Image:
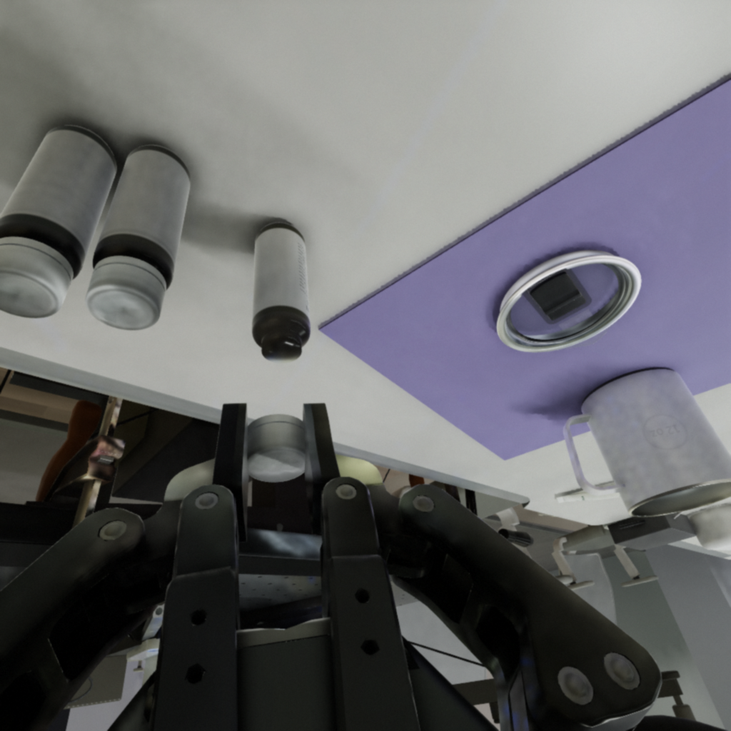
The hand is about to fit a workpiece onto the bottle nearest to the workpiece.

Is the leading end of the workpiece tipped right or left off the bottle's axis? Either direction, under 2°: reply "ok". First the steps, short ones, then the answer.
Leading end at (276, 432)
10 mm back along its center line: (277, 457)
If it were straight, that would be at (276, 459)
The difference has a component of 0.5 px right
At about 3.07 px/mm, that's 0.5 / 3.07 = 0.2 mm
Its rear end leans asin(0.2 / 10) = 1° that way, so its leading end points left
Answer: ok
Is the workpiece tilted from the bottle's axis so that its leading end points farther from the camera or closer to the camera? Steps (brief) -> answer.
Leading end at (276, 432)
10 mm back along its center line: (277, 457)
If it were straight, that would be at (276, 459)
The difference has a component of 2.1 px closer to the camera
At about 1.23 px/mm, that's 2.1 / 1.23 = 1.7 mm
Its rear end leans asin(1.7 / 10) = 10° that way, so its leading end points farther from the camera
Answer: Farther
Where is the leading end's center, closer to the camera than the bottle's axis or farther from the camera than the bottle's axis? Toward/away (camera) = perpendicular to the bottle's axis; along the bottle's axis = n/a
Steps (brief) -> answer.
Leading end at (276, 432), bottle at (281, 351)
Gap along the axis ≈ 38.1 mm
Pushed straight on, it lands at (276, 345)
Its miss has a component of 5.7 px closer to the camera
Scale that way ≈ 1.52 px/mm
Offset = 5.7 / 1.52 = 3.8 mm
Answer: Closer
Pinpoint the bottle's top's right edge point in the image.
(301, 351)
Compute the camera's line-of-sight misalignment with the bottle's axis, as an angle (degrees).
53°
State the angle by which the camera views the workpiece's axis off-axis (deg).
53°
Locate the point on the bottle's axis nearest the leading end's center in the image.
(283, 437)
